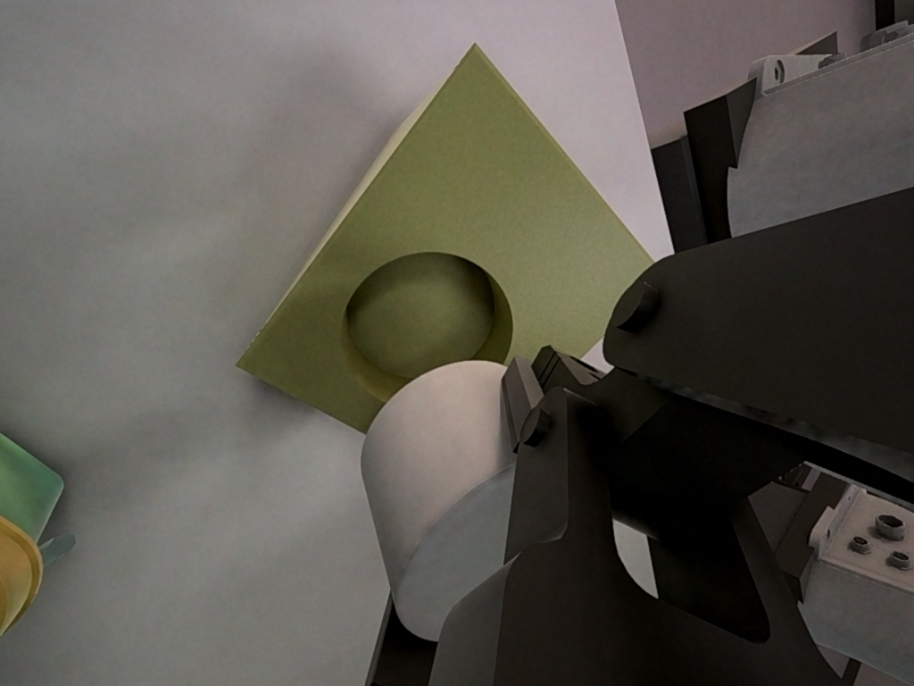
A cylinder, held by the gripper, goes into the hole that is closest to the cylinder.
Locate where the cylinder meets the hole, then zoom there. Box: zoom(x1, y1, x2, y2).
zoom(270, 210, 710, 650)
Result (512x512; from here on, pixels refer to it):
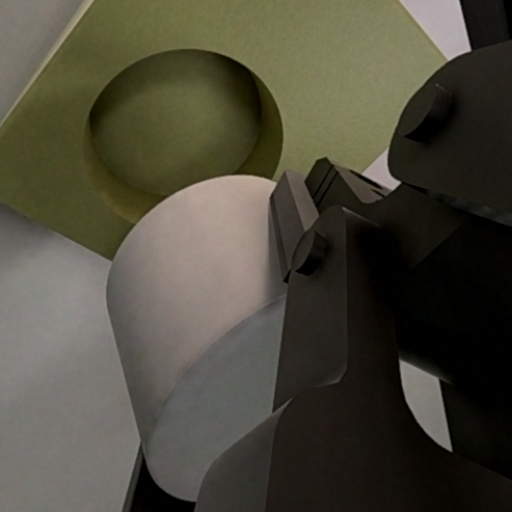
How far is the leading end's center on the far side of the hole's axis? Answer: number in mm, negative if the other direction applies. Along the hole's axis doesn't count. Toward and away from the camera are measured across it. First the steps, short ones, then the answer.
Leading end at x=215, y=269, hole at x=187, y=149
Gap along the axis ≈ 23.0 mm
Pushed straight in, it lands at x=201, y=218
Its miss has a component of 69.8 px to the far side
Scale that way ≈ 3.04 px/mm
Offset = 69.8 / 3.04 = 23.0 mm
Final answer: 23.0
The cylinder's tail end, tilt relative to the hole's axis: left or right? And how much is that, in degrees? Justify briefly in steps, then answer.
Leading end at x=215, y=269
30 mm back along its center line: x=274, y=368
If it were straight, that would be at x=243, y=373
The difference has a component of 31.7 px right
At about 5.26 px/mm, that's 31.7 / 5.26 = 6.0 mm
Its tail end leans asin(6.0 / 30) = 12° that way, so its leading end points left
Final answer: right, 12 degrees
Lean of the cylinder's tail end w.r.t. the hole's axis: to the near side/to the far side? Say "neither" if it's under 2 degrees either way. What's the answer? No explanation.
far side
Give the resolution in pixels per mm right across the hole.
3.7
